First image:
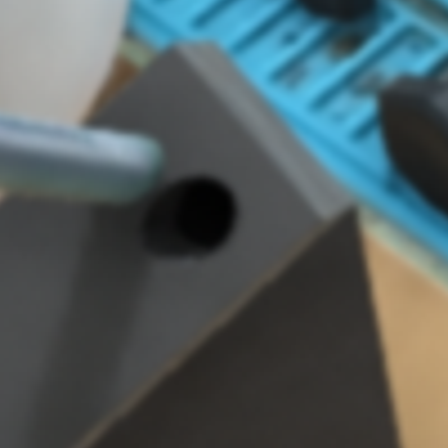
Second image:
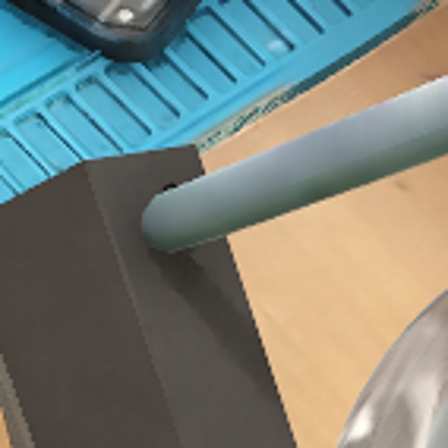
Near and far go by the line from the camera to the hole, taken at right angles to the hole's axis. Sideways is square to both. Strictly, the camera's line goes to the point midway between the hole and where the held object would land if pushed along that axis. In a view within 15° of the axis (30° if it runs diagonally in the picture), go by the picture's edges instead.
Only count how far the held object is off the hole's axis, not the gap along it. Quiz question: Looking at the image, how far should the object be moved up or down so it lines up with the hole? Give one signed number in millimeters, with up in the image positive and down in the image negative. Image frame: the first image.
-3.6 mm
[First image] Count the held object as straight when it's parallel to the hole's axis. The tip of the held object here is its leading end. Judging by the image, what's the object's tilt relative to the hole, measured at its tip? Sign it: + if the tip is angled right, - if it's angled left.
9°
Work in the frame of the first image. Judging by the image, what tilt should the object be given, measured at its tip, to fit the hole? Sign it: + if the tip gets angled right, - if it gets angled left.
-9°
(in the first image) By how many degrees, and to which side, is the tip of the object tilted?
9° to the right
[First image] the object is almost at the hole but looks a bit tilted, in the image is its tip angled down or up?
its tip is angled down.
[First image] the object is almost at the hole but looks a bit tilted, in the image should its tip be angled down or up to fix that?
its tip should be angled up.
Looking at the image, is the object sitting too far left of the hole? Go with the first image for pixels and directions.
Yes
